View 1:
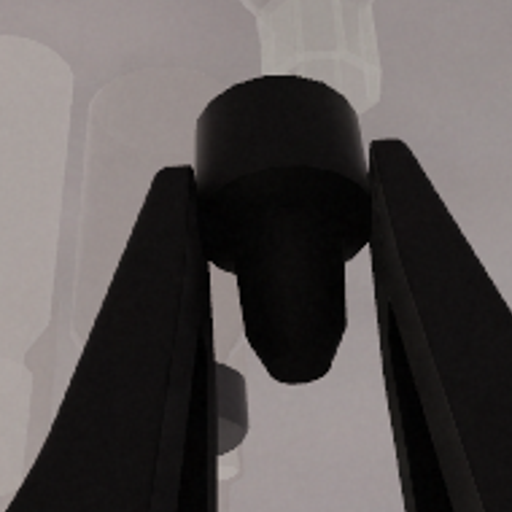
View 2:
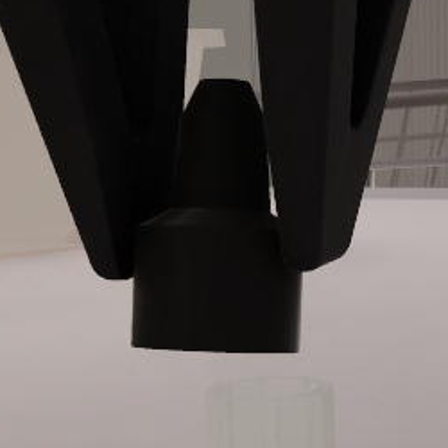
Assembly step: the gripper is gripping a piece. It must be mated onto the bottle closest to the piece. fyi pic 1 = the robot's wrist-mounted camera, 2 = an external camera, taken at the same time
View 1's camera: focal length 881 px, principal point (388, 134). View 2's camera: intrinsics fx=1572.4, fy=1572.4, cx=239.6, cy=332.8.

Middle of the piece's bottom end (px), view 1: (278, 136)
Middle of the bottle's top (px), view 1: (322, 91)
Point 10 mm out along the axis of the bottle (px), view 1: (330, 163)
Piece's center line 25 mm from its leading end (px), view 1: (292, 328)
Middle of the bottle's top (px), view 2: (268, 386)
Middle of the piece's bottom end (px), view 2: (215, 350)
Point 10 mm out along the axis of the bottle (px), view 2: (266, 296)
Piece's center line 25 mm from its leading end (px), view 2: (220, 120)
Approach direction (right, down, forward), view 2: [0.03, 0.99, 0.16]
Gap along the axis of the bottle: 4.3 mm
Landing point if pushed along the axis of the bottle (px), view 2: (216, 388)
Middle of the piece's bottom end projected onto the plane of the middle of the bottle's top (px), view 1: (275, 106)
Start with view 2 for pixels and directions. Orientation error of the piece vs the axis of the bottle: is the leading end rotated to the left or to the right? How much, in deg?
Left, 3°
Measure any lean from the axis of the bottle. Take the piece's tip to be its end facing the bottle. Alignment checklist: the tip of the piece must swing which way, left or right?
right
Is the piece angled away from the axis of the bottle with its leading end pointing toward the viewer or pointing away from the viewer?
Toward
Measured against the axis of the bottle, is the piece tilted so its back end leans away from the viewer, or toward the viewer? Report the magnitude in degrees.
Away, 8°
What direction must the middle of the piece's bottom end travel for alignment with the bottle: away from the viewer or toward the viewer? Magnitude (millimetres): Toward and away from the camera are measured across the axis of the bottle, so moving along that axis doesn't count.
Away, 0.4 mm
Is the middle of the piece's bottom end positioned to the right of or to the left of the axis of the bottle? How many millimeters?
Left, 5.7 mm
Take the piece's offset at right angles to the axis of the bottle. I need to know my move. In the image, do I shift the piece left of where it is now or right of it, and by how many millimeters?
Right of it, 5.7 mm
